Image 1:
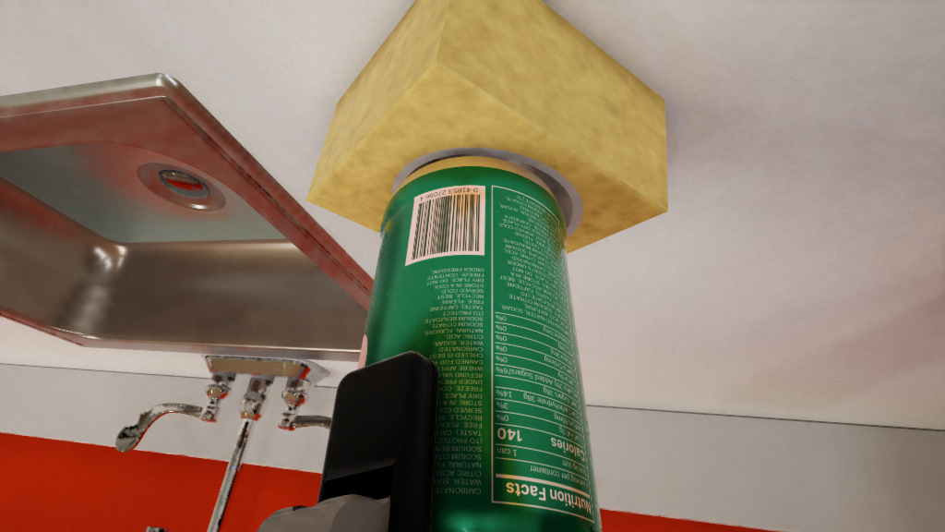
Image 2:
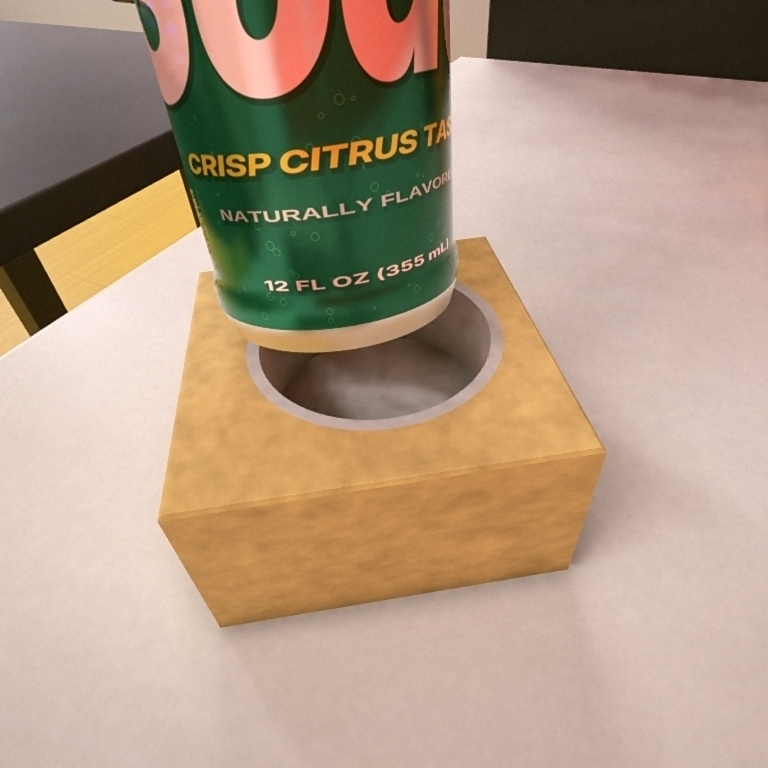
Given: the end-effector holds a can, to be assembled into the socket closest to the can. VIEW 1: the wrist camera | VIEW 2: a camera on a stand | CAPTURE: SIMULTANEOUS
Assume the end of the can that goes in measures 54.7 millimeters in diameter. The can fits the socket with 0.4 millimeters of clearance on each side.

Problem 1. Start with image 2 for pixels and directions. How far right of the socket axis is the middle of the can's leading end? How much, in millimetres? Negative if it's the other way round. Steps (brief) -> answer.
Leading end at (342, 301), socket at (374, 335)
Gap along the axis ≈ 8.4 mm
Pushed straight in, it lands at (346, 329)
Its miss has a component of 27.1 px left
Scale that way ≈ 4.11 px/mm
Offset = 27.1 / 4.11 = 6.6 mm
So: -6.6
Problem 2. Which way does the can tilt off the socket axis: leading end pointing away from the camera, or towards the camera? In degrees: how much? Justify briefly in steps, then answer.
If it were straight, the can would be seen about 55° from end-on
It's seen about 67° from end-on
Its back end leans 67 - 55 = 12° away from the camera, so its leading end points towards the camera
So: 12° towards
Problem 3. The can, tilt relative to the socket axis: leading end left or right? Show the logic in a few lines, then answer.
Leading end at (342, 301)
50 mm back along its center line: (304, 56)
If it were straight, that would be at (312, 64)
The difference has a component of 8.5 px left
At about 5.52 px/mm, that's 8.5 / 5.52 = 1.5 mm
Its back end leans asin(1.5 / 50) = 2° that way, so its leading end points right
So: right
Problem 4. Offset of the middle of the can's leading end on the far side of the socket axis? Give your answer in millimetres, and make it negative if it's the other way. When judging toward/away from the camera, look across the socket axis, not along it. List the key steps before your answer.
Image 2: leading end at (342, 301), socket at (374, 335)
Image 1: leading end at (474, 218), socket at (486, 208)
Let g be the gap along the axis, d the offset away from image 2's camera, and s the offset to the right in image 2
s ≈ -6.6 mm
In image 2 it looks 8.6 mm out along the axis: 0.78 g + 0.62 d + 0.02 s = 8.6
In image 1 it looks 3.5 mm out along the axis: 0.85 g - 0.43 d + 0.31 s = 3.5
Solving: g = 8.3 mm, d = 3.6 mm
So: 3.6
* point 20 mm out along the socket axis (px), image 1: (478, 263)
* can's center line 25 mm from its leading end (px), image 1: (472, 286)
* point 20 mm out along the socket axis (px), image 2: (367, 263)
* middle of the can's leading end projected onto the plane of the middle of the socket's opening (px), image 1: (477, 195)
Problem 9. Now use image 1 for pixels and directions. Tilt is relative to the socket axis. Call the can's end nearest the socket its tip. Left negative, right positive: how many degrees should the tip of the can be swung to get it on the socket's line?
5°
